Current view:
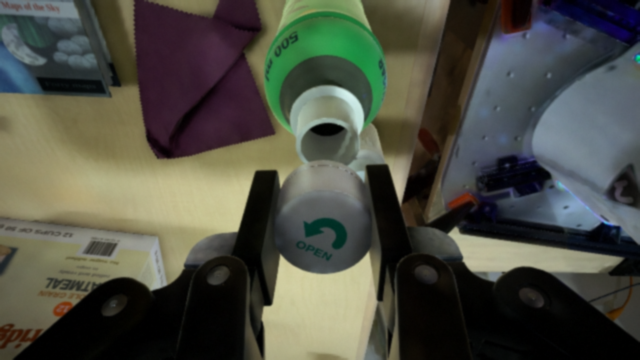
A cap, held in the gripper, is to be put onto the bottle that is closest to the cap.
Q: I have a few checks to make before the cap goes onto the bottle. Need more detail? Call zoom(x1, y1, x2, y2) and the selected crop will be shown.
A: zoom(190, 80, 410, 300)
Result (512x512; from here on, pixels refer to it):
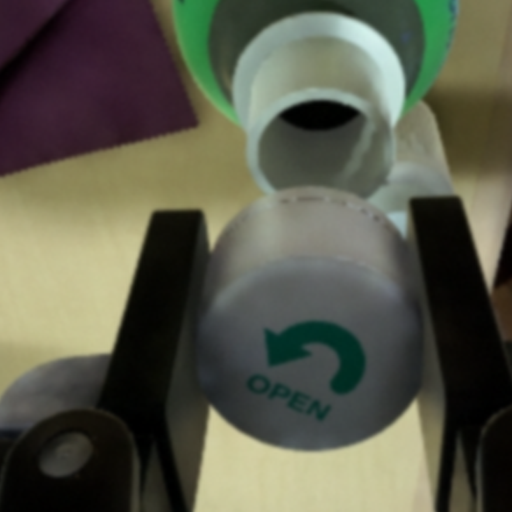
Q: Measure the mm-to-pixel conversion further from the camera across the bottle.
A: 5.0
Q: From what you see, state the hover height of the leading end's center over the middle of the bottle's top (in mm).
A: 23.7
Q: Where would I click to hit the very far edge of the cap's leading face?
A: [312, 366]
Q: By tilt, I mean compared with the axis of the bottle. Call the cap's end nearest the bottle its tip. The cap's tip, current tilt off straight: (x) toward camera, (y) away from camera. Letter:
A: y
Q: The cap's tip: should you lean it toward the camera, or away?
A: toward
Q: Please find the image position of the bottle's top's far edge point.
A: [321, 215]
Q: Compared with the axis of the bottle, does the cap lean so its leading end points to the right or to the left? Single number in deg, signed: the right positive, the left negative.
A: 0
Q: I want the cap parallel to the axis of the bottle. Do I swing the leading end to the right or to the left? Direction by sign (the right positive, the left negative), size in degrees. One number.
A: 0
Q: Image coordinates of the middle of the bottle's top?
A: [320, 155]
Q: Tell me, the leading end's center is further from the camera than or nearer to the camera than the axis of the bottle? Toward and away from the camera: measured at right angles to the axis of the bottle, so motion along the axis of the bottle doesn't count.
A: further
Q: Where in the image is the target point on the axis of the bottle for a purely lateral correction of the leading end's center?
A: [323, 248]
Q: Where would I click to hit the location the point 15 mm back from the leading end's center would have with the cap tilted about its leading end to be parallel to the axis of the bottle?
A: [311, 359]
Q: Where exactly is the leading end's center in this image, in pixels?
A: [310, 281]
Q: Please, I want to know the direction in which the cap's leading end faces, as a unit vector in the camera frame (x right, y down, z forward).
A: [0.01, -0.42, 0.91]
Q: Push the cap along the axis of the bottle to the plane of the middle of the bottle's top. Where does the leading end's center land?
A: [309, 187]
